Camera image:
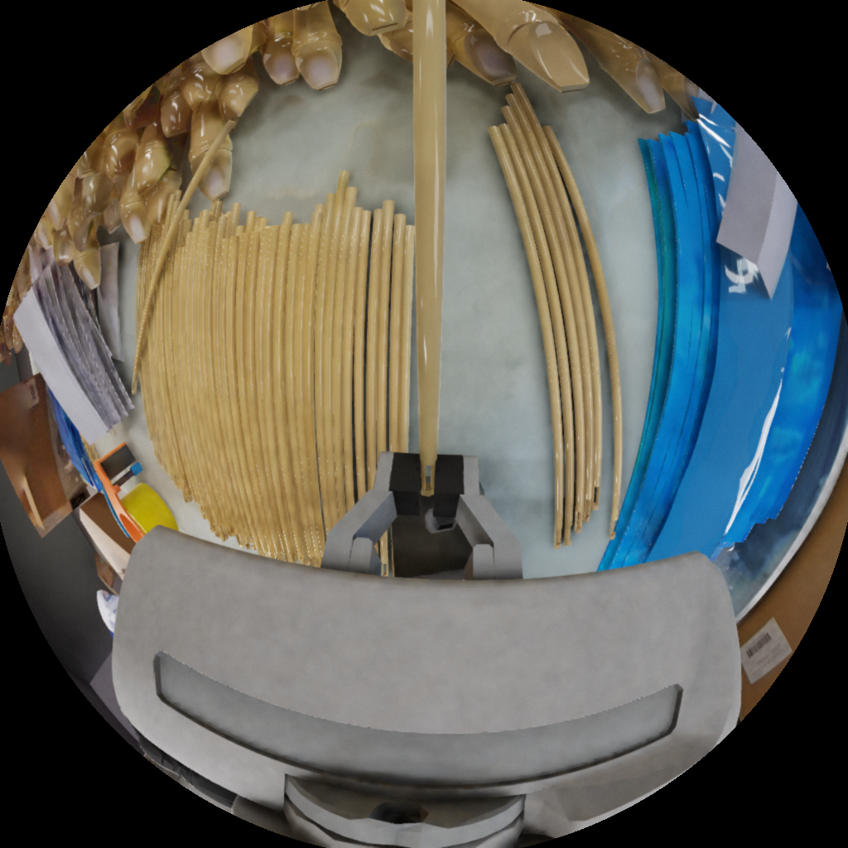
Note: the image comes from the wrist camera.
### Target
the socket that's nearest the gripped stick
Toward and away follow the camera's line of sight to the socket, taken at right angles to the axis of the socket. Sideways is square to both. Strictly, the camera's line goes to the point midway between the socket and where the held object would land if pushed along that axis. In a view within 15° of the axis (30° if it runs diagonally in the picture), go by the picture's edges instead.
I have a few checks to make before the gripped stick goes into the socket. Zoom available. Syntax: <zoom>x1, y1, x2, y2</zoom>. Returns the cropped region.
<zoom>370, 440, 500, 570</zoom>
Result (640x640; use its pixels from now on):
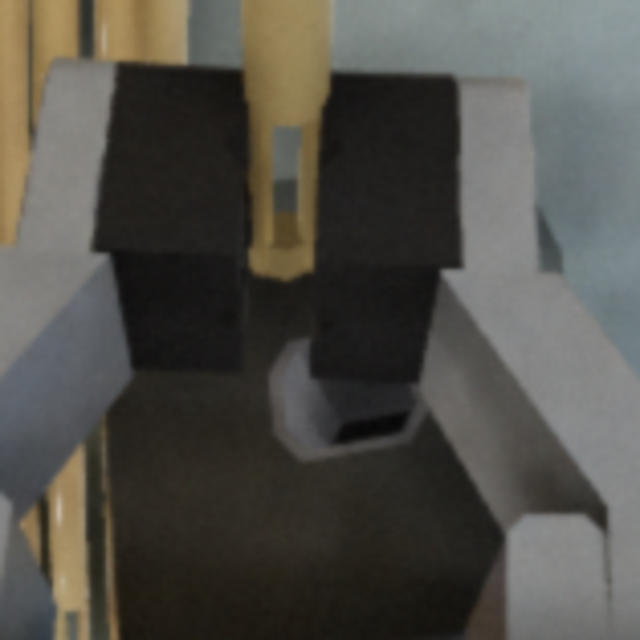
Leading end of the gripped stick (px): [284, 260]
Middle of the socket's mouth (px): [347, 391]
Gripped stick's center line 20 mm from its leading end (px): [286, 110]
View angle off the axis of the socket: 22°
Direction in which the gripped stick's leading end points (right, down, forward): [0.00, 0.71, 0.71]
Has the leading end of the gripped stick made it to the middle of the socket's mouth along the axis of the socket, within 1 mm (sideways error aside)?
No
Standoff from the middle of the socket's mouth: 1.5 cm
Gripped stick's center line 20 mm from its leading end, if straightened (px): [220, 143]
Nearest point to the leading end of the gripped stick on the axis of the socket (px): [311, 328]
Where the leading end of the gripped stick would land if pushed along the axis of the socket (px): [322, 329]
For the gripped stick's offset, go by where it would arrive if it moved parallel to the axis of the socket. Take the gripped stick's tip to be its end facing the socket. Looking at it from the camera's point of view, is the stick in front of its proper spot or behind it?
behind
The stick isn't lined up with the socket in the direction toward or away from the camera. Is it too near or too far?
Too far
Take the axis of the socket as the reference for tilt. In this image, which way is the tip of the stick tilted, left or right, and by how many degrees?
Left, 15 degrees
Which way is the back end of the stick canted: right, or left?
It's canted right.
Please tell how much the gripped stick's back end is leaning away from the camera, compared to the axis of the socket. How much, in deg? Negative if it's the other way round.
+1
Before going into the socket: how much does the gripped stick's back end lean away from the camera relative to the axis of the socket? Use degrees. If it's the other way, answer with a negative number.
+1
